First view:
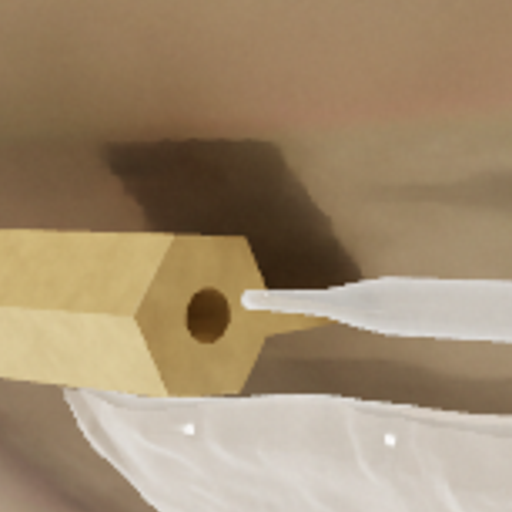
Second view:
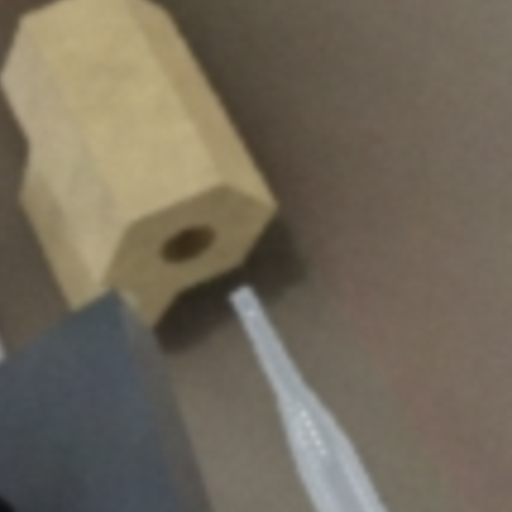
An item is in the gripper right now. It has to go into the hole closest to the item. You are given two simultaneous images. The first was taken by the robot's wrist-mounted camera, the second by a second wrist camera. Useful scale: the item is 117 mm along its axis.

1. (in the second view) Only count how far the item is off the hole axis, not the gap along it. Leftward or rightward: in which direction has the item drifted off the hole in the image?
Rightward
